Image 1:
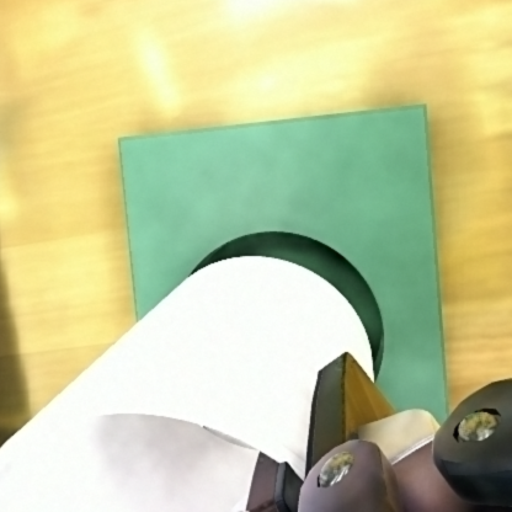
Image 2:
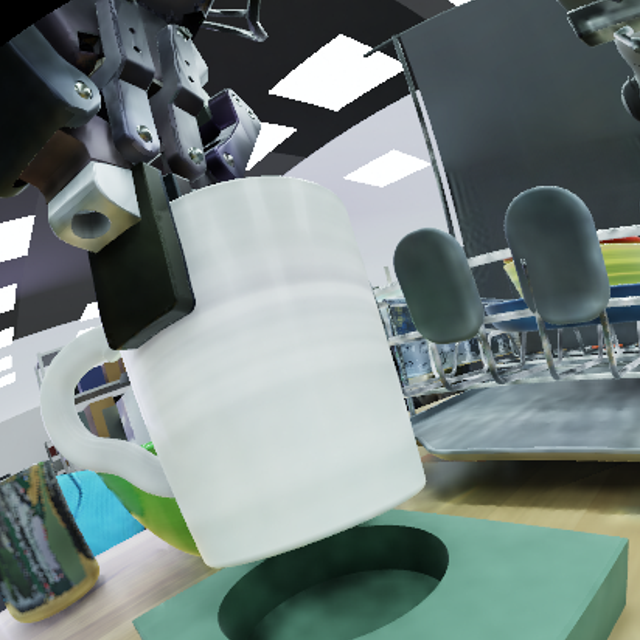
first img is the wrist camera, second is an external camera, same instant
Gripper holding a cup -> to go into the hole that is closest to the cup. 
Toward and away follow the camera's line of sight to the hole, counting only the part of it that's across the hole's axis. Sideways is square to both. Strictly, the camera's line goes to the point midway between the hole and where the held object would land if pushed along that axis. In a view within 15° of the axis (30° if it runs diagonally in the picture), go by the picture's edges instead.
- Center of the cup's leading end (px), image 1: (260, 358)
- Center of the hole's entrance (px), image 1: (274, 337)
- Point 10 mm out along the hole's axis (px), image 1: (270, 345)
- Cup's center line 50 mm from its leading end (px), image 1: (217, 468)
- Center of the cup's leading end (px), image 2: (315, 521)
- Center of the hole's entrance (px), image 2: (329, 575)
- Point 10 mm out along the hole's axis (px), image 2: (319, 544)
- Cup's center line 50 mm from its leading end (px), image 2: (256, 352)
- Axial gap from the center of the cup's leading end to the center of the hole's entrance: 15.7 mm
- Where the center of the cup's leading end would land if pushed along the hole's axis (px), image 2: (331, 570)
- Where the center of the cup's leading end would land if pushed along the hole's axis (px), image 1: (268, 343)

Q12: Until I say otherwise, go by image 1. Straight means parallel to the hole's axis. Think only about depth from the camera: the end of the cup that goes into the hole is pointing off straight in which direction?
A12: Toward the camera

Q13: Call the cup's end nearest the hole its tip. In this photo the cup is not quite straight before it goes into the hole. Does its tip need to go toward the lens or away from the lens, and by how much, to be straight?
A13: Away from the lens, 11°

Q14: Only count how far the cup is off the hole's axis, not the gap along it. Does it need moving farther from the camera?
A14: No.

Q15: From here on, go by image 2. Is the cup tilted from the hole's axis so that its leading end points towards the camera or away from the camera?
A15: Towards

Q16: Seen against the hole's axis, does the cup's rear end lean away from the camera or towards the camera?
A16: Away
